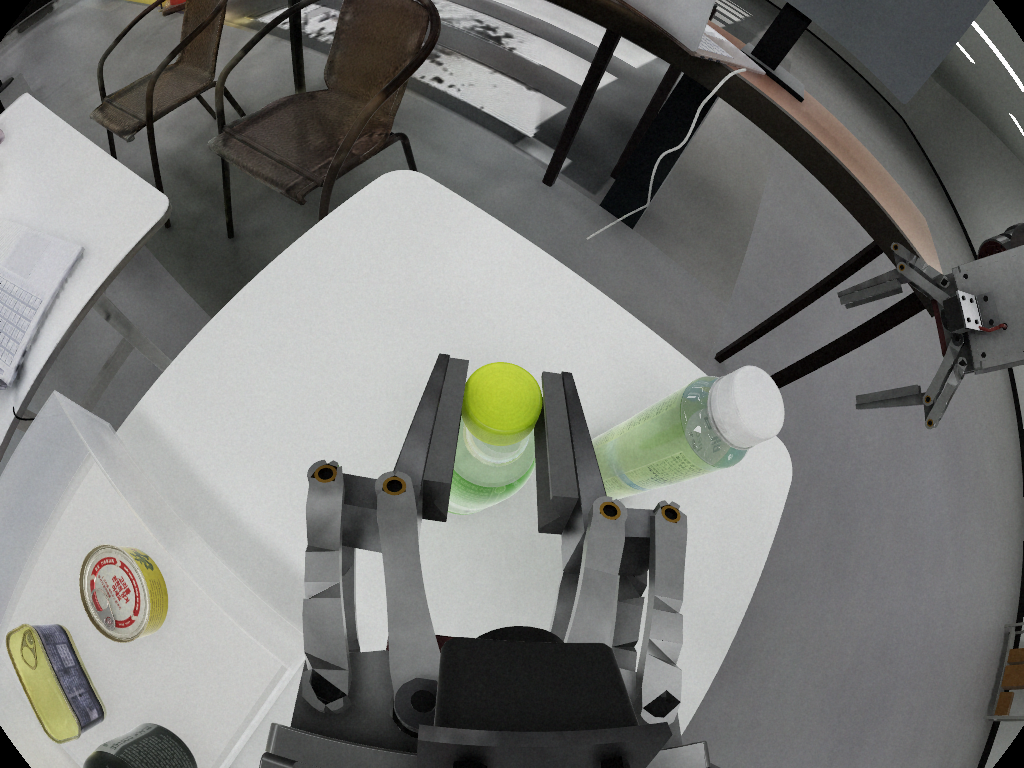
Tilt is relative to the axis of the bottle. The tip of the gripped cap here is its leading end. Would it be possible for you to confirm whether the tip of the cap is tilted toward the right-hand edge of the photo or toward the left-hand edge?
It is tilted toward the right-hand edge.
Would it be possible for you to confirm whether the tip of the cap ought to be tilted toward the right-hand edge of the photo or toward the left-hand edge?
It ought to be tilted toward the left-hand edge.
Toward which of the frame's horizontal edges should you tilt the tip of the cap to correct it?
Toward the top edge
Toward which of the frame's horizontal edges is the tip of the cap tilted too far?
Toward the bottom edge
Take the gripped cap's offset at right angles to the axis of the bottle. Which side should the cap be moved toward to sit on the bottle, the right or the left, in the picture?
right
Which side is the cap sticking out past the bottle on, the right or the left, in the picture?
left
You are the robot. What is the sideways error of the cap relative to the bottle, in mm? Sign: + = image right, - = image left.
-6 mm
